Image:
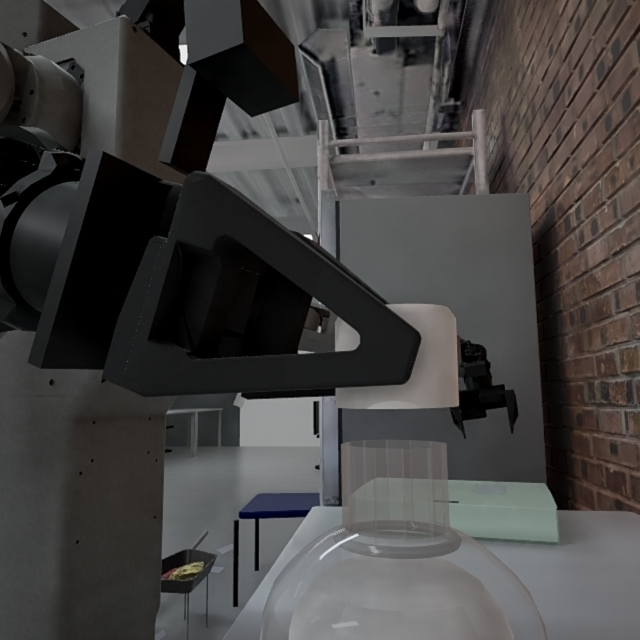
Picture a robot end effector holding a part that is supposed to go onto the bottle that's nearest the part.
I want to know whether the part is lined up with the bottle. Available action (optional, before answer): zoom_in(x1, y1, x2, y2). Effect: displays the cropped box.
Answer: zoom_in(320, 330, 500, 510)
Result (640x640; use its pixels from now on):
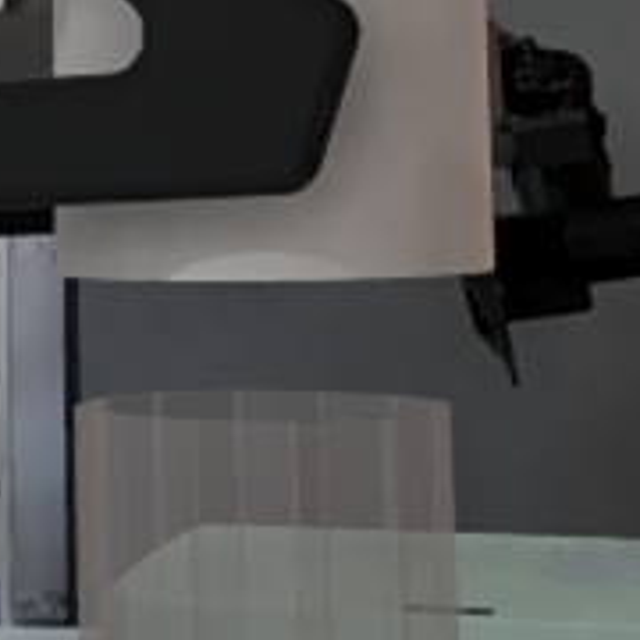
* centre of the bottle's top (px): (261, 404)
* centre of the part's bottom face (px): (269, 270)
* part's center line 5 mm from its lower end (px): (267, 211)
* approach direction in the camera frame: [0.01, 0.99, -0.14]
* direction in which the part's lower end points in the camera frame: [0.02, 0.99, -0.12]
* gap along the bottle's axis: 11.5 mm
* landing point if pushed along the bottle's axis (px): (273, 407)
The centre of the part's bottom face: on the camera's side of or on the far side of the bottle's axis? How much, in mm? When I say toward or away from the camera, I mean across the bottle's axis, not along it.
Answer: Hard to tell from this view: somewhere between 7.0 mm to the camera's side and 9.0 mm to the far side. A closer look or another angle would help.
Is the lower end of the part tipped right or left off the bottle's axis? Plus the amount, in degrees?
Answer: 0°
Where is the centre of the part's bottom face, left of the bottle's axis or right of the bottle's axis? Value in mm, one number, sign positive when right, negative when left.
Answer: 1.0
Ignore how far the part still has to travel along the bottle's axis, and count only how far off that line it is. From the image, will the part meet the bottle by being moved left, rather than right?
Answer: Yes
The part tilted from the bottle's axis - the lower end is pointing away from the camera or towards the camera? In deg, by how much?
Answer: 1° away
